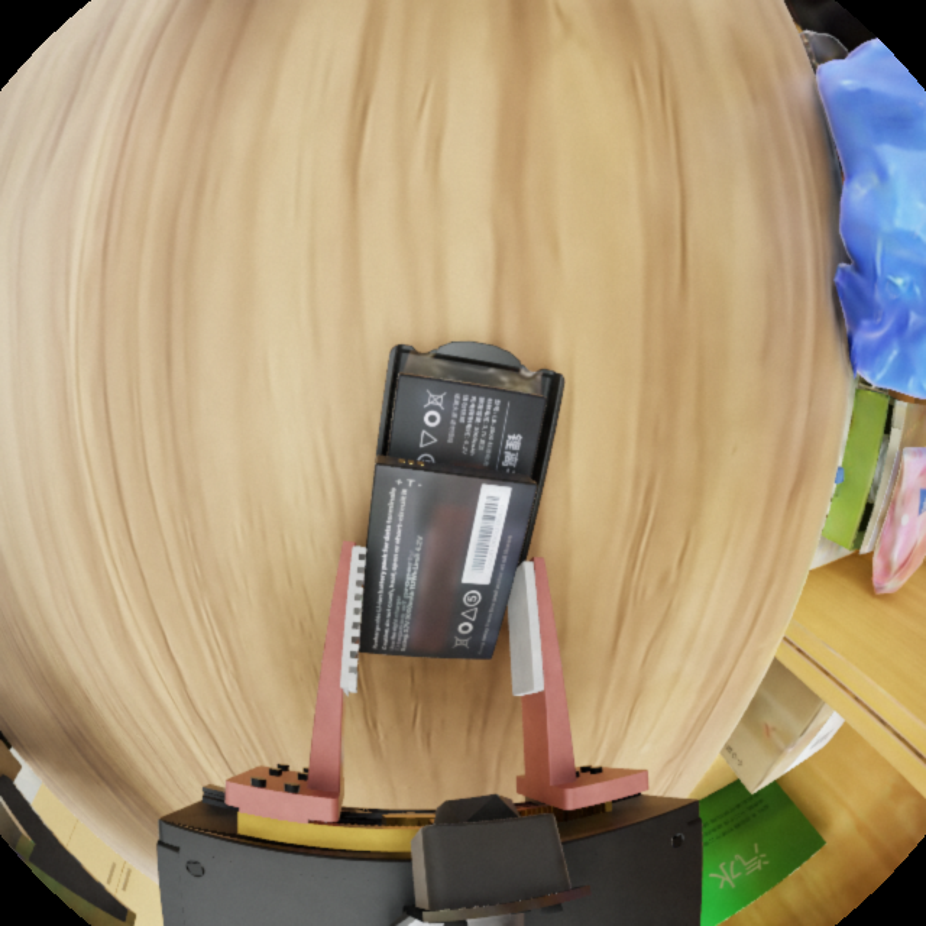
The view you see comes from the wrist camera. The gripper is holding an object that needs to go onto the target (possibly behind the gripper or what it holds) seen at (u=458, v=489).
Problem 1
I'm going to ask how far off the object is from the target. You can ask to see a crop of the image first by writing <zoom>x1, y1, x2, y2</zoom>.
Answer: <zoom>220, 210, 690, 680</zoom>
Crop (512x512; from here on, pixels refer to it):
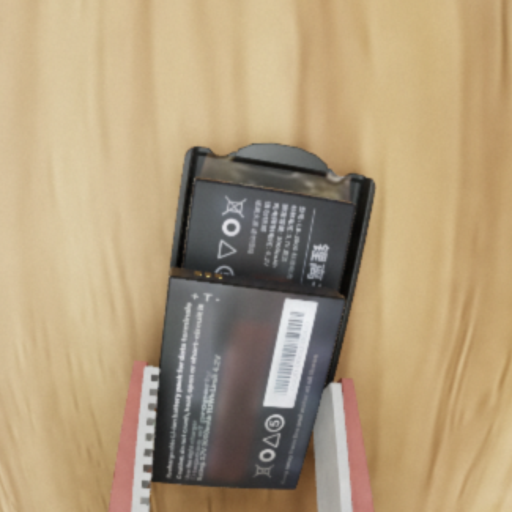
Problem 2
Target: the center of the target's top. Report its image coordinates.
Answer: (259, 304)
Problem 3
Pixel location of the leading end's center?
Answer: (237, 383)
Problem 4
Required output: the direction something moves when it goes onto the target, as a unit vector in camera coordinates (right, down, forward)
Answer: [-0.17, -0.26, 0.95]
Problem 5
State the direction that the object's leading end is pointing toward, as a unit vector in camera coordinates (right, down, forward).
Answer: [-0.16, -0.26, 0.95]
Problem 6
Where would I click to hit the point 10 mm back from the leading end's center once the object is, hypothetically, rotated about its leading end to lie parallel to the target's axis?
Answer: (241, 400)
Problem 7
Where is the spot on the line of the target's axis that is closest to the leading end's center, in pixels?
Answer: (262, 309)
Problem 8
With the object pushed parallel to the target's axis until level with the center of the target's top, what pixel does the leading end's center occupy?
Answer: (235, 377)
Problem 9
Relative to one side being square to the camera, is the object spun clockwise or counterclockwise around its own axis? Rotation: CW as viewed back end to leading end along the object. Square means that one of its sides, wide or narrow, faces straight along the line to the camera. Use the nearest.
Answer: Clockwise
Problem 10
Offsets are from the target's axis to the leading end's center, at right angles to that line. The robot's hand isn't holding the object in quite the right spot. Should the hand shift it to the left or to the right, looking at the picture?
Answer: It should shift it to the right.
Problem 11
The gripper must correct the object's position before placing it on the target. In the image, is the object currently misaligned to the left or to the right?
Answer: To the left
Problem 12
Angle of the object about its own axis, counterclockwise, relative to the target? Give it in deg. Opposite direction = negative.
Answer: -1
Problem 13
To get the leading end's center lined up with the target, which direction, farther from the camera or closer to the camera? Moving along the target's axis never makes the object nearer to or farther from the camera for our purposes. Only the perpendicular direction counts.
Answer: Closer
